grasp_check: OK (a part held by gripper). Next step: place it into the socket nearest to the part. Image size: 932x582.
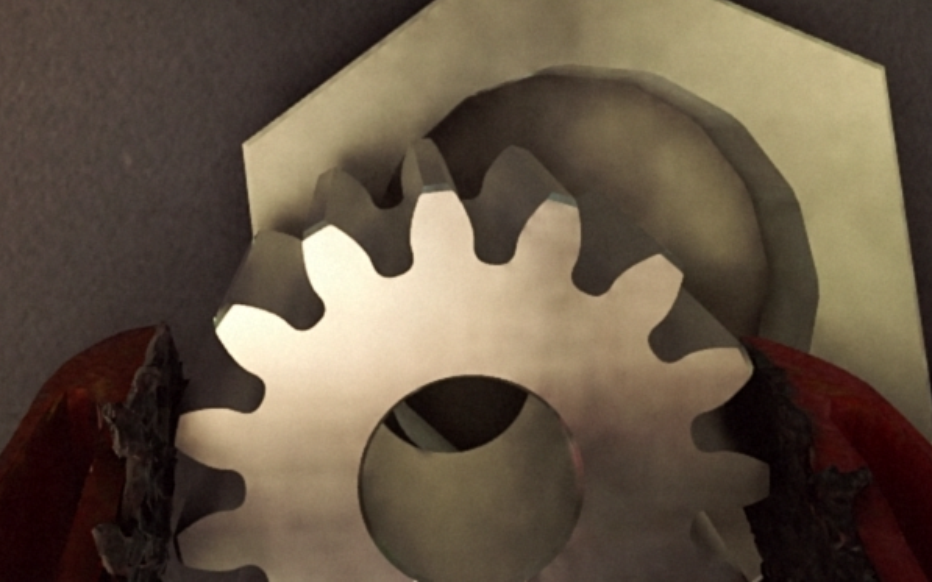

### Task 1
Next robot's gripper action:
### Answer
Swing the part's tail end 8 degrees up in the image, pivoting on its leading end. Shift the part 14 mm right and 6 mm up in the image. Then push it straight in.
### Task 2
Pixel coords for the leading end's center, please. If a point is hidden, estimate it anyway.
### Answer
(447, 369)
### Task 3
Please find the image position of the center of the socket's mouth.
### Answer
(589, 292)
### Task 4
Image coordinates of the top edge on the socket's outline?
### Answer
(586, 63)
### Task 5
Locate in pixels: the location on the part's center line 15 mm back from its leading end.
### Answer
(460, 430)
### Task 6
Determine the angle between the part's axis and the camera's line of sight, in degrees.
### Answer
18
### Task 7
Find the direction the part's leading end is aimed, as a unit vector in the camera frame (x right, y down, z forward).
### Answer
[-0.01, -0.08, 1.00]
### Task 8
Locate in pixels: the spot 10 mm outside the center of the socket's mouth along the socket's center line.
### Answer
(608, 306)
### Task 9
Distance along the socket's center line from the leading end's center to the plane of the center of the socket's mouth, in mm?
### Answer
Hard to tell from nearly end-on: about 0 to 11 mm. A look from the side would settle it.
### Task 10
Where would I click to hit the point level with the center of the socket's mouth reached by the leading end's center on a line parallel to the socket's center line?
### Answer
(444, 360)
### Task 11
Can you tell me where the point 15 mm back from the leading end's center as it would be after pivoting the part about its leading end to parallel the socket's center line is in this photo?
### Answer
(458, 404)
